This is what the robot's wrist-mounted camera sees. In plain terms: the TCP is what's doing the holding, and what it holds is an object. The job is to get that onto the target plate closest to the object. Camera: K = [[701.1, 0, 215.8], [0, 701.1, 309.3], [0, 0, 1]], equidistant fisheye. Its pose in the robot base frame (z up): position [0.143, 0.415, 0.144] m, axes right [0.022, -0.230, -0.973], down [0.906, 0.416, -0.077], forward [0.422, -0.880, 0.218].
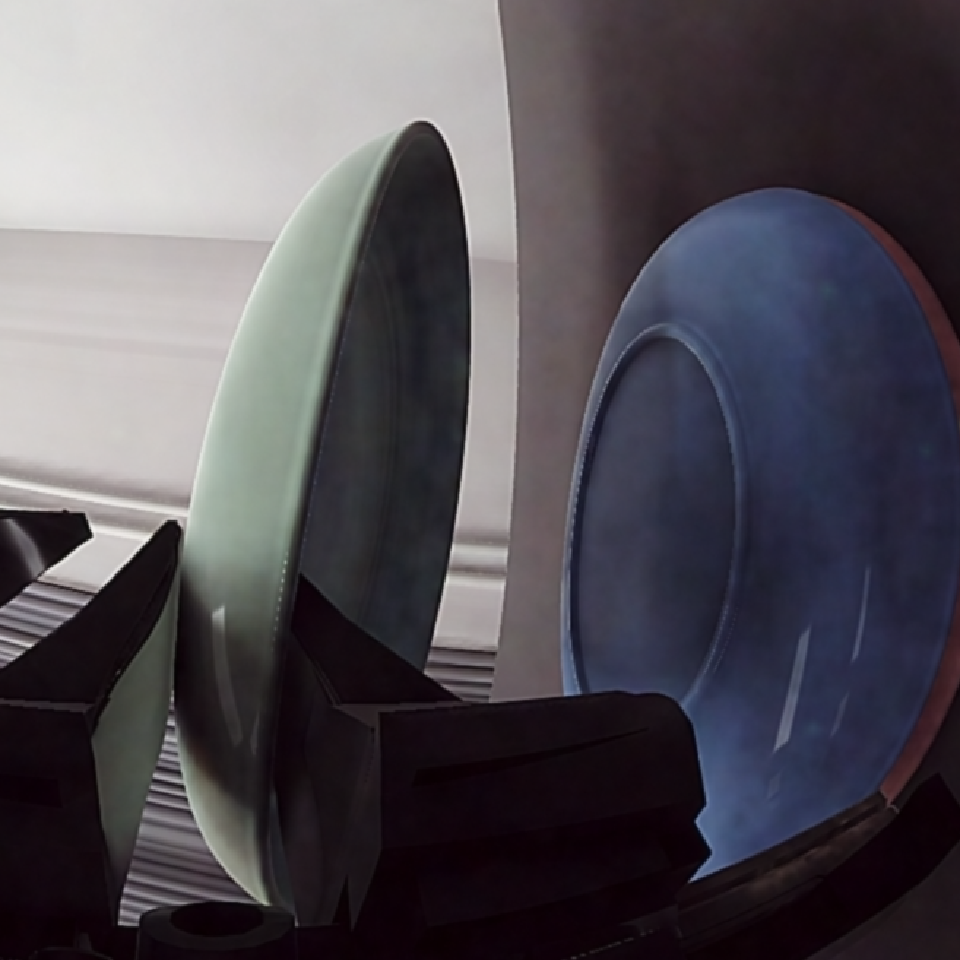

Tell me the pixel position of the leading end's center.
(420, 528)
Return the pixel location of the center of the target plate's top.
(632, 537)
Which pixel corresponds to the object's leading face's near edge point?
(308, 508)
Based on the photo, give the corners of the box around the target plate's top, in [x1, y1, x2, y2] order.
[568, 326, 737, 748]
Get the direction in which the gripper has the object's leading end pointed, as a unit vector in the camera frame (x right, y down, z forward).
[0.89, 0.06, -0.45]
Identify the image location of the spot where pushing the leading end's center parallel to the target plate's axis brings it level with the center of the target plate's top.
(649, 539)
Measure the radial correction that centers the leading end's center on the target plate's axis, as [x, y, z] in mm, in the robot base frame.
[7.7, -9.6, 0.0]
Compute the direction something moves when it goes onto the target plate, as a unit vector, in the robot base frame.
[0.00, 0.00, -1.00]
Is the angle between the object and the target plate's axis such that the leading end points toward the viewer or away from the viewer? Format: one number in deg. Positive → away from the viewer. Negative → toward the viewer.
-13.6
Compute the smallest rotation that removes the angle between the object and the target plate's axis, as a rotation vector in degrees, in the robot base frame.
[-12, -7, 0]
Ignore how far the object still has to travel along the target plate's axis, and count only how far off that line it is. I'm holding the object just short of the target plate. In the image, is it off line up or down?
down
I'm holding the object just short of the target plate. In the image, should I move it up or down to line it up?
up
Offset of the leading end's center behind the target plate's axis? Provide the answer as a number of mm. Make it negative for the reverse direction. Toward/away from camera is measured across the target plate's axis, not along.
-12.3
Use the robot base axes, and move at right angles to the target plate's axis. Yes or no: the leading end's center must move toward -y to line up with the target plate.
yes
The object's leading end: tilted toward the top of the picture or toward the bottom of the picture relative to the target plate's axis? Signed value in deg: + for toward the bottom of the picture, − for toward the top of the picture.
3.0
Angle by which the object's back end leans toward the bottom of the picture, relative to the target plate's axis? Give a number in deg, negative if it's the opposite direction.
-3.0
